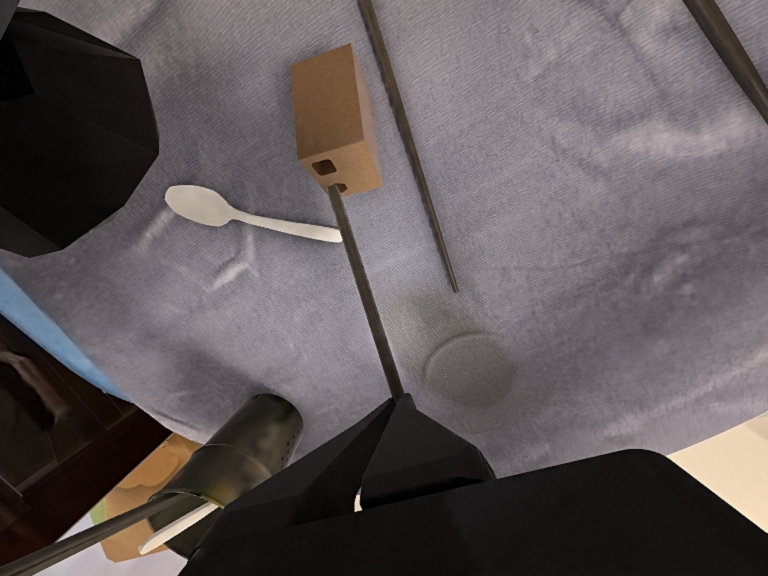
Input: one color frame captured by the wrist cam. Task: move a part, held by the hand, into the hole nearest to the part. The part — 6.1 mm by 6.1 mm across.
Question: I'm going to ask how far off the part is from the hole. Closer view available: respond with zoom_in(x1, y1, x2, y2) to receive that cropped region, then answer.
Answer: zoom_in(280, 130, 400, 250)
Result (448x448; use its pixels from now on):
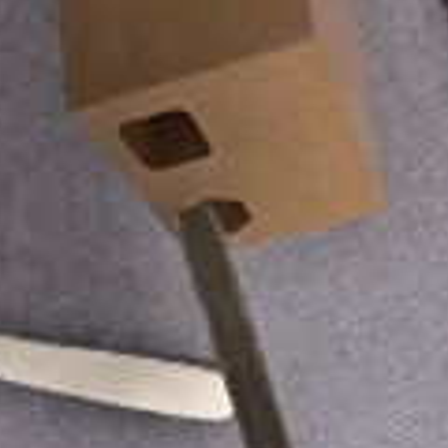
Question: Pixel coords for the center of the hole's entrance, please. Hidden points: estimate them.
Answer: [166, 141]
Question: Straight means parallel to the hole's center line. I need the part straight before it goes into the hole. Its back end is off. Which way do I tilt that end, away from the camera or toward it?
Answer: Away from the camera.
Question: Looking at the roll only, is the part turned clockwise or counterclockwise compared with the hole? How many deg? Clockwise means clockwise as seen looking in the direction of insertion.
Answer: Hard to tell from this view: somewhere between 32° clockwise and 2° clockwise. A closer look or another angle would help.
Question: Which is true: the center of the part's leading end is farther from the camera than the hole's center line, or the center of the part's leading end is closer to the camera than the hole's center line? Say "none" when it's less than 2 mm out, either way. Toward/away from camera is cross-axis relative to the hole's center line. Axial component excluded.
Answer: farther
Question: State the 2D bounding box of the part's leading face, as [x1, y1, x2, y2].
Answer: [170, 194, 217, 229]
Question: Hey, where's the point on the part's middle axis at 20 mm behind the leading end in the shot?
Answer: [233, 334]
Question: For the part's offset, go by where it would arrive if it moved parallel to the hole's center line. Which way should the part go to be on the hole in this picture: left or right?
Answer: left
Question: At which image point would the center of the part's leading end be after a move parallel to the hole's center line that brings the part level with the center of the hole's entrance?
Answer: [188, 157]
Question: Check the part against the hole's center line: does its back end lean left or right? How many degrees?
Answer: 10° right
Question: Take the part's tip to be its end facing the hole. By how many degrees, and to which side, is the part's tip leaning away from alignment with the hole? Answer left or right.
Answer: 10 degrees, left
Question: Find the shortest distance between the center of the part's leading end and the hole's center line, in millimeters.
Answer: 5
